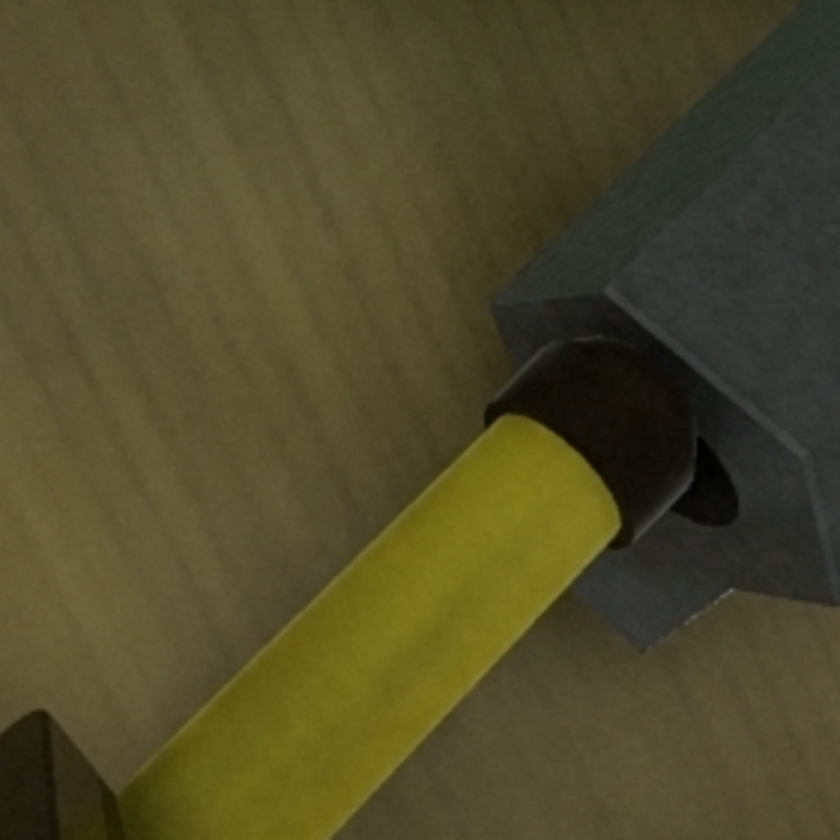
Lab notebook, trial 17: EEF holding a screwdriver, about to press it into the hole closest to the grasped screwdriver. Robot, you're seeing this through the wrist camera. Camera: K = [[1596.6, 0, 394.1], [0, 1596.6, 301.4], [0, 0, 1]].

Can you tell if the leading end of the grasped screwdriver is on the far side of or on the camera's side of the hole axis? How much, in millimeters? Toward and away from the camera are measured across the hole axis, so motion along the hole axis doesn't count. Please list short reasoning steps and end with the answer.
Leading end at (640, 390), hole at (655, 451)
Gap along the axis ≈ 1.3 mm
Pushed straight in, it lands at (652, 378)
Its miss has a component of 50.9 px towards the camera
Scale that way ≈ 5.57 px/mm
Offset = 50.9 / 5.57 = 9.1 mm
Answer: Camera's side, 9.1 mm

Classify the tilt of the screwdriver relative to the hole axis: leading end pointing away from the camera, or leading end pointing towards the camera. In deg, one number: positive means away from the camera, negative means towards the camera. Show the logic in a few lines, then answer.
Leading end at (640, 390)
30 mm back along its center line: (344, 693)
If it were straight, that would be at (344, 696)
The difference has a component of 1.8 px towards the camera
At about 2.66 px/mm, that's 1.8 / 2.66 = 0.7 mm
Its back end leans asin(0.7 / 30) = 1° that way, so its leading end points away from the camera
Answer: 1

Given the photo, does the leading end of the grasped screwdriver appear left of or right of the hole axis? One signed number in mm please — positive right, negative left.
-3.8

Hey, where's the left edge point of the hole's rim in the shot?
(580, 380)

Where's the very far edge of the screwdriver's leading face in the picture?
(617, 416)

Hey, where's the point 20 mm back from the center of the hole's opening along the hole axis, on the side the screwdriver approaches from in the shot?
(479, 638)

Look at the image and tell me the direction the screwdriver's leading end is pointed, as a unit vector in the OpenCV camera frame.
[0.69, -0.62, 0.37]

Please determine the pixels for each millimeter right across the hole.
13.4

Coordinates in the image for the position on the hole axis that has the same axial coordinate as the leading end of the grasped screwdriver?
(644, 463)
